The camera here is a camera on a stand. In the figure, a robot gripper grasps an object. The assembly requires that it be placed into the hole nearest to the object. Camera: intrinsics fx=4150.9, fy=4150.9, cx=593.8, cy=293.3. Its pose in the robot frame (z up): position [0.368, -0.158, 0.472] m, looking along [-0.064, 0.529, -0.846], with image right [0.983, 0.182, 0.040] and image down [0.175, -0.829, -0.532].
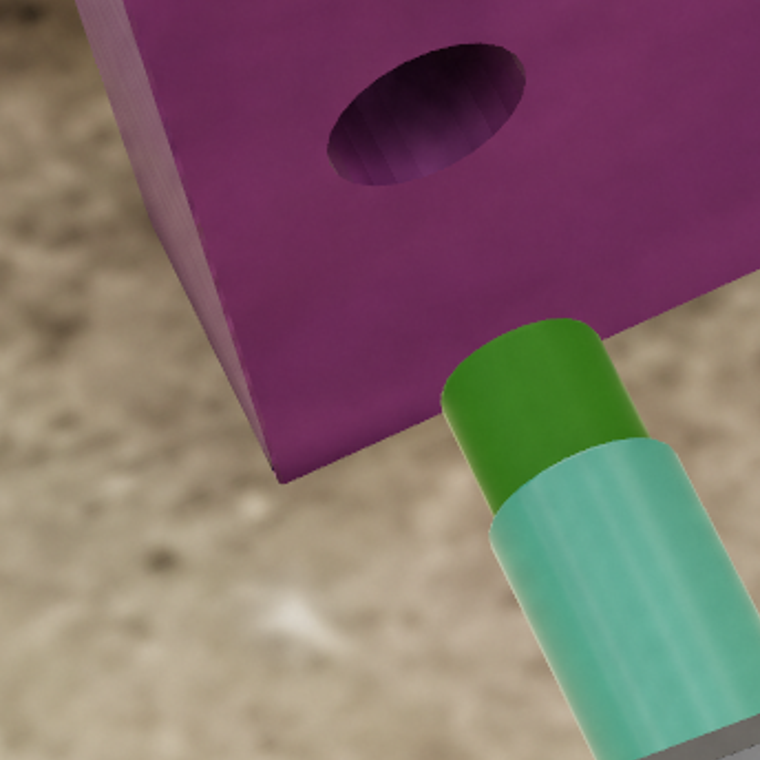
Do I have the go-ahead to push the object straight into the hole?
Not yet. Move the object 4.5 mm right and 6.9 mm towards the camera. Then push it straight in.

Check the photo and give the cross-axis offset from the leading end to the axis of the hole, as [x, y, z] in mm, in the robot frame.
[2.0, 1.5, 7.9]

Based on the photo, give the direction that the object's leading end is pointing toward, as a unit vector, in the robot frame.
[-0.57, 0.82, 0.04]

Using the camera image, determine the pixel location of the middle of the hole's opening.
x=427, y=115

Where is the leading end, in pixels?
x=517, y=367

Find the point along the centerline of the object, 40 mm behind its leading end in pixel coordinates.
x=663, y=659

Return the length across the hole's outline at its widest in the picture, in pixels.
218 px

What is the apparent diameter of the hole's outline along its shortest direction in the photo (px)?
113 px

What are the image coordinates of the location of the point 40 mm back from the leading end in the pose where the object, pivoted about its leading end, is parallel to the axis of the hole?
x=668, y=652

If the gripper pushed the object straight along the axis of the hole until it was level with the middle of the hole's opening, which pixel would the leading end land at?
x=407, y=160

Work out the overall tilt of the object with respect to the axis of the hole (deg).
2°
